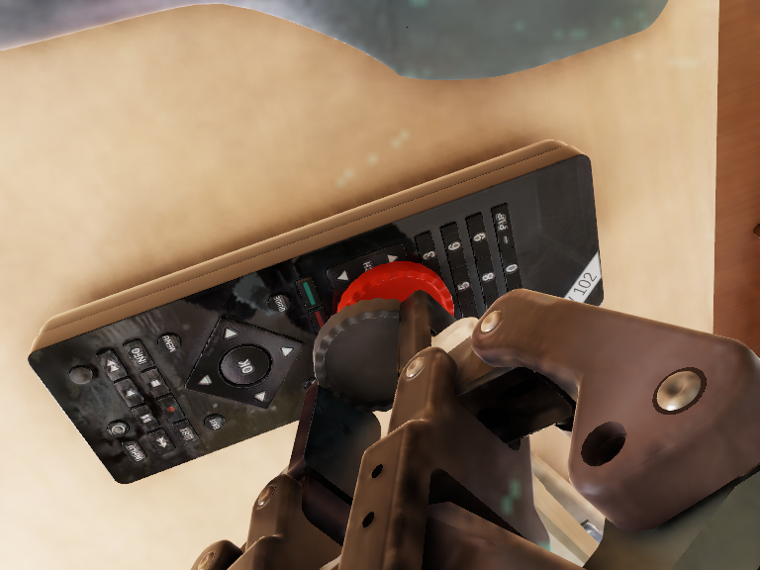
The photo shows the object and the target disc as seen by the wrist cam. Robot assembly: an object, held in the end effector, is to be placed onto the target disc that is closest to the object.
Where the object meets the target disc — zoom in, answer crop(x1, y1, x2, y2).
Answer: crop(160, 170, 470, 480)
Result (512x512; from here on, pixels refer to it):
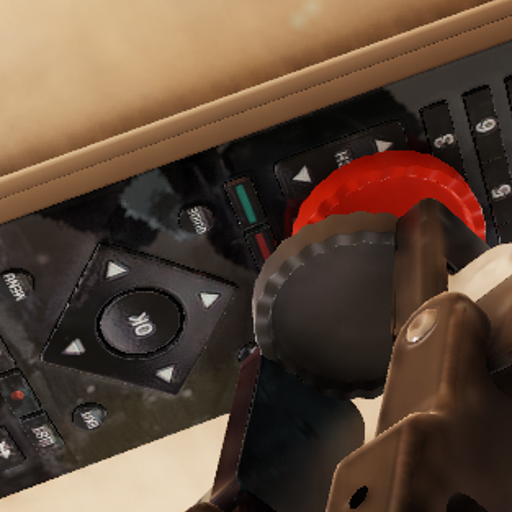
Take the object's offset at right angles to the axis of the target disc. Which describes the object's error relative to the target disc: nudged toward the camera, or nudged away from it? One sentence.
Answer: It's nudged toward the camera.
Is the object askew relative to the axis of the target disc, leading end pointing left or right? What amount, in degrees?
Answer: right, 7°
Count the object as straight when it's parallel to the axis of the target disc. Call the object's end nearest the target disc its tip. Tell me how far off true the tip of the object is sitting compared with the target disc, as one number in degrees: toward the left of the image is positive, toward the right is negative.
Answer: -7°
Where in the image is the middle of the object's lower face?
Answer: [356, 296]
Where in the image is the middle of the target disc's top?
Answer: [393, 251]
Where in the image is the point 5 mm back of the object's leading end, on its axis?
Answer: [360, 316]
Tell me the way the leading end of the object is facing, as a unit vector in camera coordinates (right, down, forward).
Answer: [-0.12, -0.53, 0.84]
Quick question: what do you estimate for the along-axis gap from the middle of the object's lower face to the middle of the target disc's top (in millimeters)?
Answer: 11.4 mm
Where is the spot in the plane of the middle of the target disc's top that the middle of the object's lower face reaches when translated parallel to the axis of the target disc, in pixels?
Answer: [341, 256]
